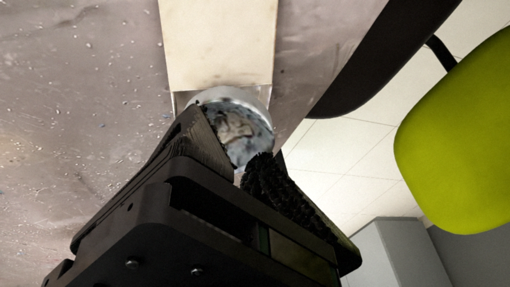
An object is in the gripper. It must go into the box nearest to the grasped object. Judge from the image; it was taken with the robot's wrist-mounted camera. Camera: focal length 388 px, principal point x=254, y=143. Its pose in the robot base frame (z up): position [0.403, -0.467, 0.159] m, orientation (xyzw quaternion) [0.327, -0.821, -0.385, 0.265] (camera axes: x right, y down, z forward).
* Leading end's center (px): x=229, y=123
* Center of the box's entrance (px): x=221, y=119
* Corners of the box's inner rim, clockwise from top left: x=173, y=91, x=269, y=84, x=260, y=141, x=179, y=149
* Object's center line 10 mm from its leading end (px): x=227, y=135
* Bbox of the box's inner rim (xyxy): [173, 84, 269, 149]
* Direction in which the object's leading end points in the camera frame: [0.04, -0.71, 0.71]
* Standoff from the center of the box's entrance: 10 mm
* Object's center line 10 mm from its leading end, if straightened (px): x=232, y=137
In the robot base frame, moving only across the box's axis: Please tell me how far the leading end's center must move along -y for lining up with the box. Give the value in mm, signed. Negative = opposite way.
-8
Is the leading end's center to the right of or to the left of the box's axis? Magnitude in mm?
Right, 4 mm
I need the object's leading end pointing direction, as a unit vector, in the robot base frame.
[-0.27, -0.05, -0.96]
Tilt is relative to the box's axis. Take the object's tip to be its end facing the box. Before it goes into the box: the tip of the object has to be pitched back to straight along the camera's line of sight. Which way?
Toward the lens
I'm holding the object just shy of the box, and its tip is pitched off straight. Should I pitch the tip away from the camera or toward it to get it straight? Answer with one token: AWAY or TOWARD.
TOWARD
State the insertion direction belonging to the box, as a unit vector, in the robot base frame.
[0.00, 0.00, -1.00]
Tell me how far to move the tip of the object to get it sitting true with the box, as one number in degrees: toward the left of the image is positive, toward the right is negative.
12°
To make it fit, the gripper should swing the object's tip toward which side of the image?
Left
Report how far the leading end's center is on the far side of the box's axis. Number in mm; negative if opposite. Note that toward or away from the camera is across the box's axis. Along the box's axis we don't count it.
-8
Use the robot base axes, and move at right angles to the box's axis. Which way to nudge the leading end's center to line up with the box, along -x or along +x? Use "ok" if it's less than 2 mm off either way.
-x
